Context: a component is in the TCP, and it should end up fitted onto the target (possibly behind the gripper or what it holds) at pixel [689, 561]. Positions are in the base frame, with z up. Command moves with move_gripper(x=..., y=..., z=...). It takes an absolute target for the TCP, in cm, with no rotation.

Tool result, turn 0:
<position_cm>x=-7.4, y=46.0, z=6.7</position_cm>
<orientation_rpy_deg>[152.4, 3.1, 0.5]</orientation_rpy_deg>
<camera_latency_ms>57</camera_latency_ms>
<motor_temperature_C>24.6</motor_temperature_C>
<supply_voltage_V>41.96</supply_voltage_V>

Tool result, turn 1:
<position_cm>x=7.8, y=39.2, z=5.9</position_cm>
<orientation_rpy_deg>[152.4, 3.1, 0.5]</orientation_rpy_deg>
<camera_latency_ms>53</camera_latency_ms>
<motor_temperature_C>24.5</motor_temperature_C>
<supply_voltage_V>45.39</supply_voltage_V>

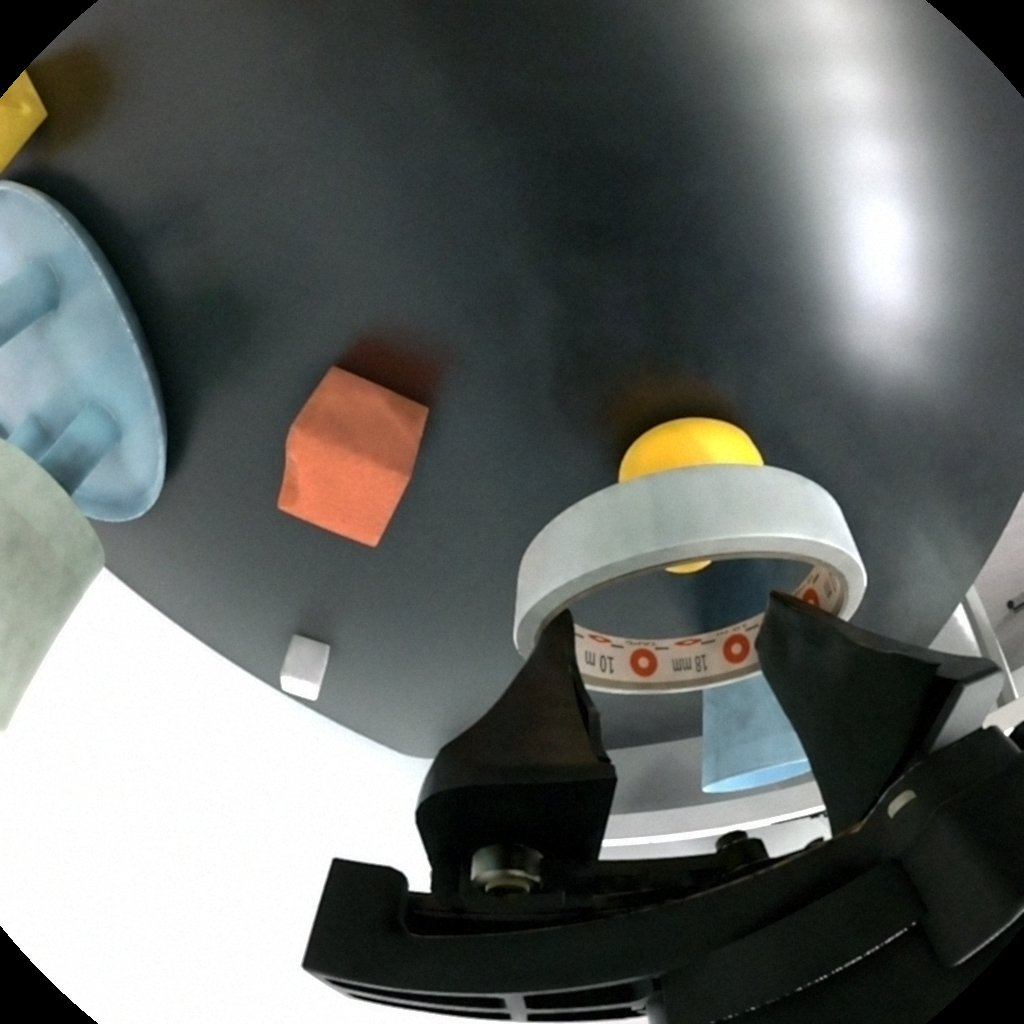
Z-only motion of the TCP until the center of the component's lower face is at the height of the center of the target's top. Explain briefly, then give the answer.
Now at x=7.8, y=39.2, z=5.9
Move by x=0.0, y=0.0, z=-0.8
x: 7.8 + 0.0 = 7.8
y: 39.2 + 0.0 = 39.2
z: 5.9 - 0.8 = 5.1
Final answer: move_gripper(x=7.8, y=39.2, z=5.1)
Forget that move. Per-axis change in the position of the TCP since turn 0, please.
x=15.2, y=-6.8, z=-0.8
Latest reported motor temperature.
24.5 C
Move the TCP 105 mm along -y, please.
move_gripper(x=7.8, y=28.7, z=5.9)
